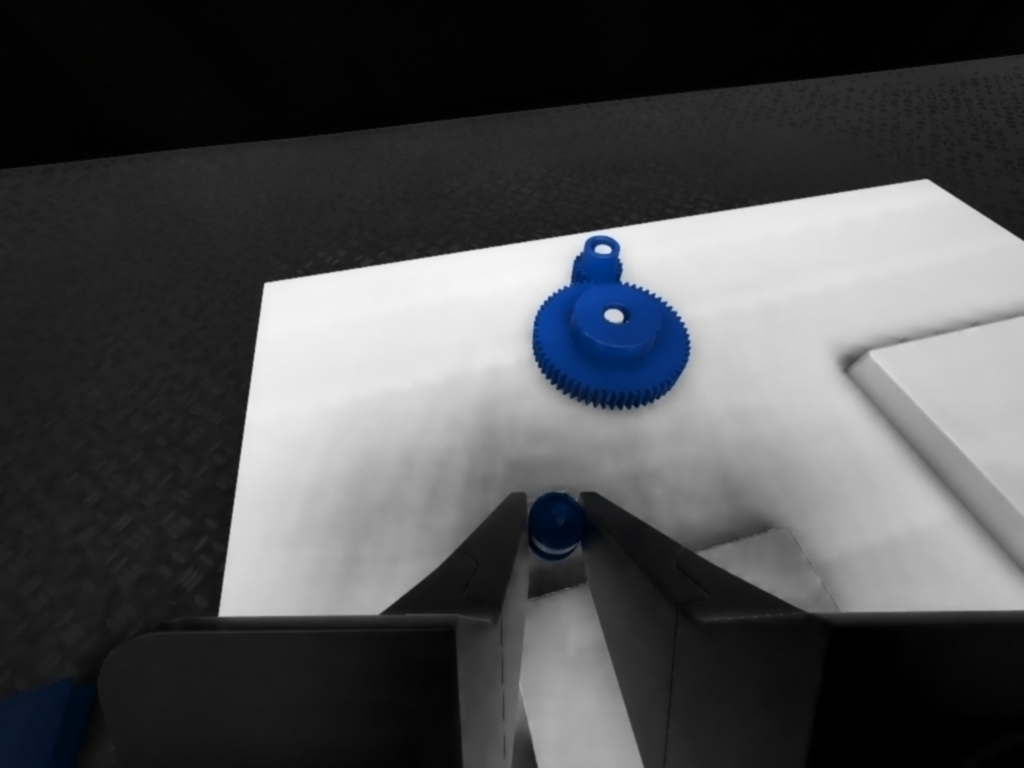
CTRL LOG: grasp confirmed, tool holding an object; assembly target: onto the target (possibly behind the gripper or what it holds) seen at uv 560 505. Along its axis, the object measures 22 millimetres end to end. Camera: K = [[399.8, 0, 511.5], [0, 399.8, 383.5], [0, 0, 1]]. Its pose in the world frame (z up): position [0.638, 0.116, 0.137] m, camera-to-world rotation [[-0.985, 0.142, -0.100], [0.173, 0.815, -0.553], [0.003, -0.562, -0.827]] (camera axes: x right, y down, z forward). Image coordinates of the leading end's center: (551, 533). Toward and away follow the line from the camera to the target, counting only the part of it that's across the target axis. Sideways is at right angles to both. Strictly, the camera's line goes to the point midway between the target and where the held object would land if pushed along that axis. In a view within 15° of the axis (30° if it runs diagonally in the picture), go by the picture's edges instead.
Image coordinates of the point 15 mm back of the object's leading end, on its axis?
(557, 519)

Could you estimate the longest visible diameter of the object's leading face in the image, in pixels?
58

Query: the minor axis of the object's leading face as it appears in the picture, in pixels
54

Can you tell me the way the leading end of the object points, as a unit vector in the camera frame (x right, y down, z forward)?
[-0.01, 0.54, 0.84]

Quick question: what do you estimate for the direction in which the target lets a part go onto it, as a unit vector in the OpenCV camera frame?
[0.00, 0.56, 0.83]

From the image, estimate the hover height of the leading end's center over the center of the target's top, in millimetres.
2.3

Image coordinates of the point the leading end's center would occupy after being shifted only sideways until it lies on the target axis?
(561, 502)

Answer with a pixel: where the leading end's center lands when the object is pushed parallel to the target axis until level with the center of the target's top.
(550, 536)

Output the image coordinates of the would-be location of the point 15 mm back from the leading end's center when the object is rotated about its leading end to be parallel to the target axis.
(556, 518)

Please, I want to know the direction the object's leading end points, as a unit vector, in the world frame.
[0.00, -0.02, -1.00]

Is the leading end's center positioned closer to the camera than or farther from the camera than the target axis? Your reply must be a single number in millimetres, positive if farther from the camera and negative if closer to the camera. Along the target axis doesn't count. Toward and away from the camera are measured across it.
-9.1

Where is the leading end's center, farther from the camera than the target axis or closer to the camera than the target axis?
Closer

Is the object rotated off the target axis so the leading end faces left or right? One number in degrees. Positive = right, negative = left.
-1

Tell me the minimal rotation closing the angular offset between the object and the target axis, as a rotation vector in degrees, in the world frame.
[1, 0, 0]

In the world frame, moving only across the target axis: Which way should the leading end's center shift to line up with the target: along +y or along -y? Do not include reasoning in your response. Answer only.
-y

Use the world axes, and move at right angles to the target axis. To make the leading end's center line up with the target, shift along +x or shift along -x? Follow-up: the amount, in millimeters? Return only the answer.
4.7 mm -x

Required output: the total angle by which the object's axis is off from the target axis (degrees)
1
